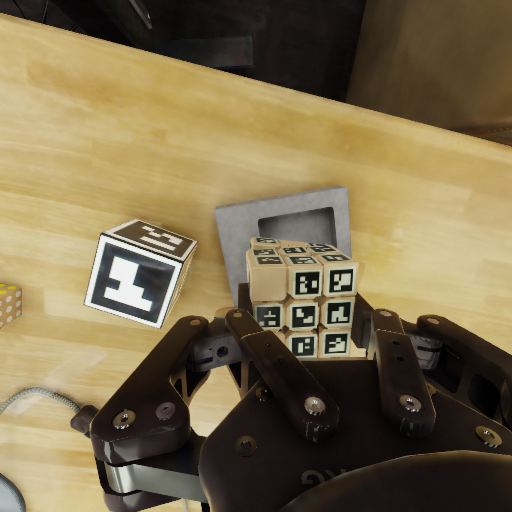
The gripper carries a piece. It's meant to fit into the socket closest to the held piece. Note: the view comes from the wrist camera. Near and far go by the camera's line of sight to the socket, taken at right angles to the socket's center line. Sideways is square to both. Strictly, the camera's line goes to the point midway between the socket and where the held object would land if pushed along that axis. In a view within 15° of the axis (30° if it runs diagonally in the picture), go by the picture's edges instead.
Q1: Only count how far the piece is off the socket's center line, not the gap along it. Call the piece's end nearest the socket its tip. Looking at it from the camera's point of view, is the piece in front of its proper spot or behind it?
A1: behind
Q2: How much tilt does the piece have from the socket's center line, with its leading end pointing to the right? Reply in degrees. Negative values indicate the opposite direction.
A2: -1
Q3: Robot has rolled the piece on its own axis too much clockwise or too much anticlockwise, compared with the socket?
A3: clockwise
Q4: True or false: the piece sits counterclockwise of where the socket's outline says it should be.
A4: False.
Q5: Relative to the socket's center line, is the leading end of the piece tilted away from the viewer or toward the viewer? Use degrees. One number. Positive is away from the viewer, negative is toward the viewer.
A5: 1
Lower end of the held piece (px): (285, 277)
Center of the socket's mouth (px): (299, 249)
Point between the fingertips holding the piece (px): (292, 295)
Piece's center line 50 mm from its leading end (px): (299, 310)
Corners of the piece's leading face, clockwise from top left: (251, 236), (331, 244), (317, 314), (243, 309)
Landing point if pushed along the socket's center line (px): (281, 265)
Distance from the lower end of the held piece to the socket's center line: 20.4 mm
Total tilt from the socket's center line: 1°
